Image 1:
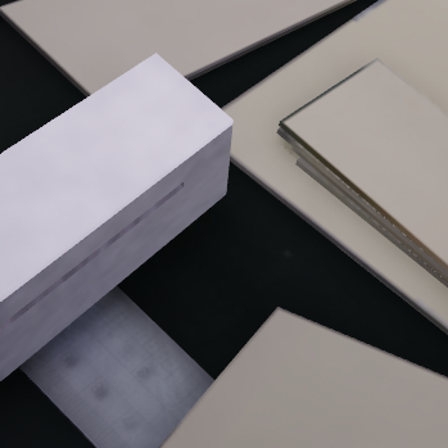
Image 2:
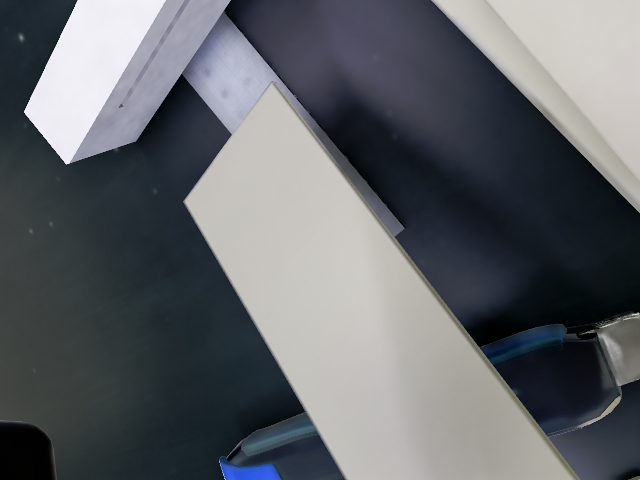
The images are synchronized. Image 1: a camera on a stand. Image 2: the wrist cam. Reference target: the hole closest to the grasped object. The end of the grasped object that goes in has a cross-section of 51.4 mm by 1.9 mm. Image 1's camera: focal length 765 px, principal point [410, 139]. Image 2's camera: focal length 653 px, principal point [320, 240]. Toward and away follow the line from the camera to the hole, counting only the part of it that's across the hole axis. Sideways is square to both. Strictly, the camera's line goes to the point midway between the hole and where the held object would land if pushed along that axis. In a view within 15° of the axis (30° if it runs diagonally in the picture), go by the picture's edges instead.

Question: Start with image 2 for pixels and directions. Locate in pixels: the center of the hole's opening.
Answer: [154, 53]

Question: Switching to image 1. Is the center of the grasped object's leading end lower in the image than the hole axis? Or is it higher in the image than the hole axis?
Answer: Lower

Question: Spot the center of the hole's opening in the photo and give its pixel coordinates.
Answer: [84, 262]

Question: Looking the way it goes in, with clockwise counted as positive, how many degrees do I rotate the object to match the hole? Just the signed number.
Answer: -11

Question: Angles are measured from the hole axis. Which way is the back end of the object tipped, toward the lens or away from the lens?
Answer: Toward the lens

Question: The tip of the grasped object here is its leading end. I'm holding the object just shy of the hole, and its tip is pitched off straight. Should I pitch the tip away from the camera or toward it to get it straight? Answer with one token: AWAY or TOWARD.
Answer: TOWARD

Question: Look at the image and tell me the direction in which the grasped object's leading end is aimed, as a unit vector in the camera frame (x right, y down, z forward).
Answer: [-0.89, -0.26, 0.37]

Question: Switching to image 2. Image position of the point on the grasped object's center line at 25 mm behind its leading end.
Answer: [264, 199]

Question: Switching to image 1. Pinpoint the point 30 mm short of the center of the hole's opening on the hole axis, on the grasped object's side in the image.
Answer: [189, 363]

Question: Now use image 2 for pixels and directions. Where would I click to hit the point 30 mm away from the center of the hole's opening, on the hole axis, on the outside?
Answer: [214, 125]

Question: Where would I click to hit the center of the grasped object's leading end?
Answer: [227, 144]

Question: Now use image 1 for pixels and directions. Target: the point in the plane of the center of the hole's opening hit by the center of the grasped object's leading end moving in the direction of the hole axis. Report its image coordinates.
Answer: [74, 276]

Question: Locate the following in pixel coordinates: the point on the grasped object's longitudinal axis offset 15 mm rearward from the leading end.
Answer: [265, 430]

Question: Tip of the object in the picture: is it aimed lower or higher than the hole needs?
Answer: lower

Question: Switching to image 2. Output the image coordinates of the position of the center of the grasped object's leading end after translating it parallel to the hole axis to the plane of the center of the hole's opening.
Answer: [155, 58]

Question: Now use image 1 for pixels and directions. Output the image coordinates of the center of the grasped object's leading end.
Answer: [201, 399]

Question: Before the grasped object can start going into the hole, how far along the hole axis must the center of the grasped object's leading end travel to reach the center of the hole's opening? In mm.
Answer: 36 mm

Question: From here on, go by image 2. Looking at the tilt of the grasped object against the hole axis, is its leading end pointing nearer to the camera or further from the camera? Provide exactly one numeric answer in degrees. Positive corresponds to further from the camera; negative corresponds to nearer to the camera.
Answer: 24

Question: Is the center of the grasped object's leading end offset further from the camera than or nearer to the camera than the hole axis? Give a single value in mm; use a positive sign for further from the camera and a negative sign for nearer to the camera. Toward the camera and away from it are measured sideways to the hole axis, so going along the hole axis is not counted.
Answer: 3
